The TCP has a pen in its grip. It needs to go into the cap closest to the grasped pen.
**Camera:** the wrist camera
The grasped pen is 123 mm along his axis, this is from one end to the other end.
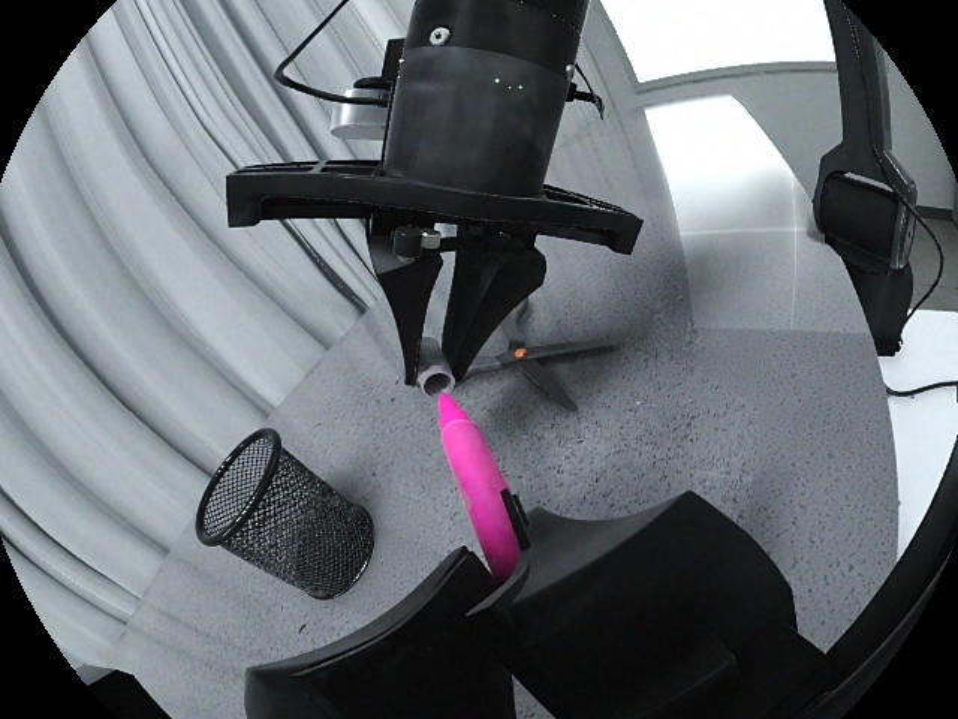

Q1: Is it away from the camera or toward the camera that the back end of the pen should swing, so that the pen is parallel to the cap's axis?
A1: Toward
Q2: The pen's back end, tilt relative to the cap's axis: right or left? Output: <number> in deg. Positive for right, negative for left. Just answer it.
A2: 0
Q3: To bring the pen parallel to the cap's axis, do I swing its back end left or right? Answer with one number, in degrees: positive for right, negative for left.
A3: 0
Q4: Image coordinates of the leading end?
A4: (442, 394)
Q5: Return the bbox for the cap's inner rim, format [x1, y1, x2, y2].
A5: [423, 373, 451, 397]
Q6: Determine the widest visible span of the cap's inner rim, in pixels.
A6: 29 px
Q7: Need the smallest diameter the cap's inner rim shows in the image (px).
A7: 23 px
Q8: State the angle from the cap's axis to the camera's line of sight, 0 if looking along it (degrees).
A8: 36°
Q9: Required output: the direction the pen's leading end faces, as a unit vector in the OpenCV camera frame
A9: [-0.32, -0.52, 0.79]
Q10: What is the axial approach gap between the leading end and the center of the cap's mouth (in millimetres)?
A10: 4.0 mm
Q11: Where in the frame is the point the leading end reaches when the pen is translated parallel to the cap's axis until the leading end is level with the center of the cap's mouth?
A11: (440, 388)
